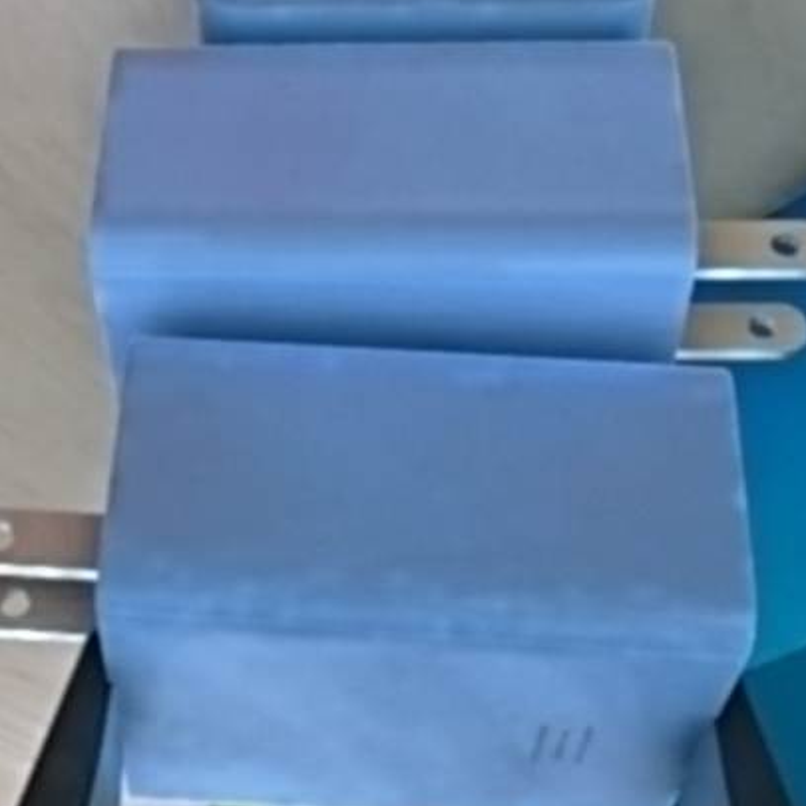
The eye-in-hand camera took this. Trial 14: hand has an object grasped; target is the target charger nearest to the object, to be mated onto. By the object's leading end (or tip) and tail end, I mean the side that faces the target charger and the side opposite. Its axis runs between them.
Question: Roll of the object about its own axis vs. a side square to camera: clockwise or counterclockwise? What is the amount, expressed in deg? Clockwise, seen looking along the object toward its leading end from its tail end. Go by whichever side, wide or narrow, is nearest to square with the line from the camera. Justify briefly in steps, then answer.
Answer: Across its leading end, its midline runs from (145, 456) to (679, 486)
Square to the camera, that would run from (146, 465) to (682, 477)
So it's rolled about 4° clockwise
Final answer: Clockwise, 4°

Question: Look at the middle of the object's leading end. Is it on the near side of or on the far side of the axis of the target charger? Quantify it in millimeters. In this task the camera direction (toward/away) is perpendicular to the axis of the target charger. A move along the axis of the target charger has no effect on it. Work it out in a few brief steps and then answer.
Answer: Leading end at (411, 471), target charger at (389, 405)
Gap along the axis ≈ 2.8 mm
Pushed straight on, it lands at (411, 448)
Its miss has a component of 43.5 px to the far side
Scale that way ≈ 5.87 px/mm
Offset = 43.5 / 5.87 = 7.4 mm
Final answer: Far side, 7.4 mm

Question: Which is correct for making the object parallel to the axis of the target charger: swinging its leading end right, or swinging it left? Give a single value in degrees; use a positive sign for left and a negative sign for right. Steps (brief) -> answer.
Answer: Leading end at (411, 471)
20 mm back along its center line: (407, 649)
If it were straight, that would be at (411, 648)
The difference has a component of 4.2 px left
At about 10.69 px/mm, that's 4.2 / 10.69 = 0.4 mm
Its tail end leans asin(0.4 / 20) = 1° that way, so its leading end points right
Final answer: 1

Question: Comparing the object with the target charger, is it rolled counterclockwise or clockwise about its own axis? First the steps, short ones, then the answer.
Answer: Across its leading end, its midline runs from (145, 456) to (679, 486)
Matched to the target charger, that would run from (146, 466) to (682, 477)
So it's rolled about 4° clockwise
Final answer: Clockwise
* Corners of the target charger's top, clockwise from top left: (83, 262), (702, 260), (642, 523), (140, 520)
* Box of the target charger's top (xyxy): [83, 260, 702, 523]
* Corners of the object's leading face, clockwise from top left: (132, 324), (728, 356), (639, 592), (156, 564)
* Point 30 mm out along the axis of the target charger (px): (387, 680)
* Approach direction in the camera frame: [0.04, -0.83, 0.56]
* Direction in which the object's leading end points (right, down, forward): [0.06, -0.83, 0.55]
